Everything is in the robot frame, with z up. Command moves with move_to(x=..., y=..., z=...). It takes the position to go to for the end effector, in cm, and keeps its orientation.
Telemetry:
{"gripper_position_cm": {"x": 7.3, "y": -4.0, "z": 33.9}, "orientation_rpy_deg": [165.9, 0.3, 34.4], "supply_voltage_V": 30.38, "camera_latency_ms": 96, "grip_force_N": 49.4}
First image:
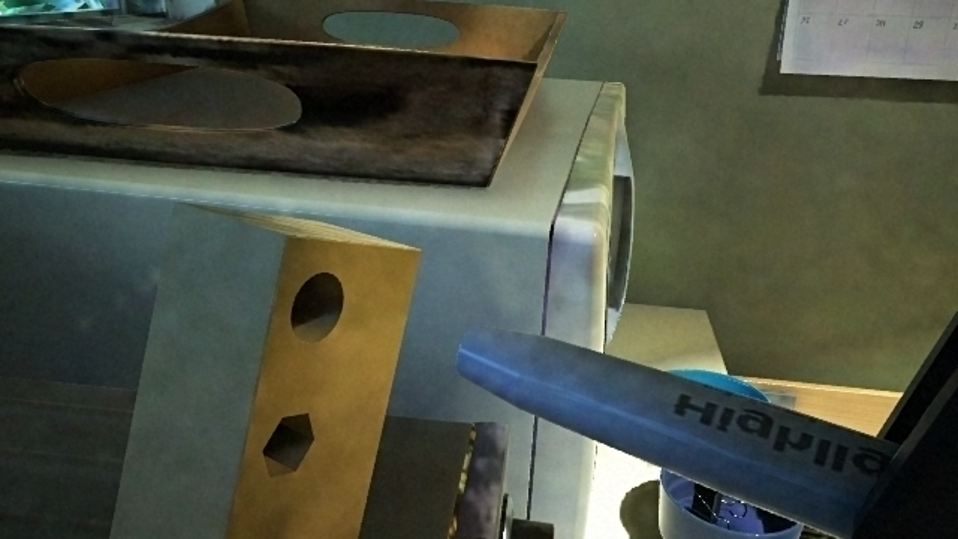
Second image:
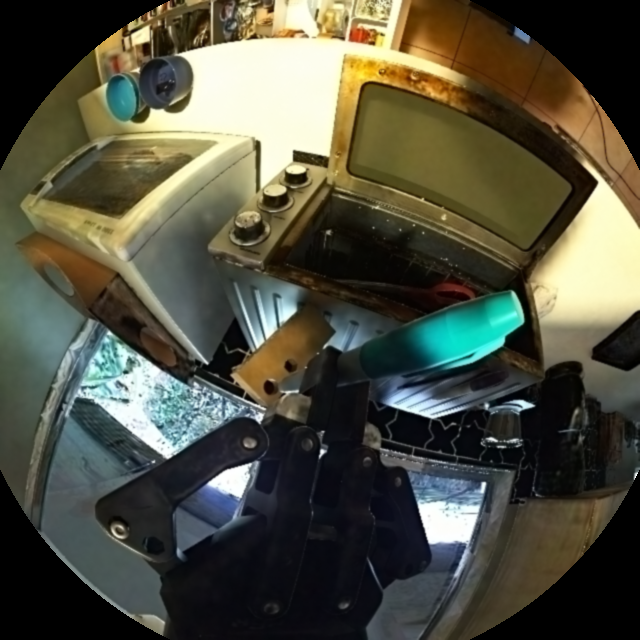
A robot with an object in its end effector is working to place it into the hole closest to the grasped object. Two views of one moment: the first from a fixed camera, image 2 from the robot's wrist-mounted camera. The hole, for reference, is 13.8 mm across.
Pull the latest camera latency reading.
96 ms
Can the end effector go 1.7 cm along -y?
move_to(x=7.3, y=-5.7, z=33.9)
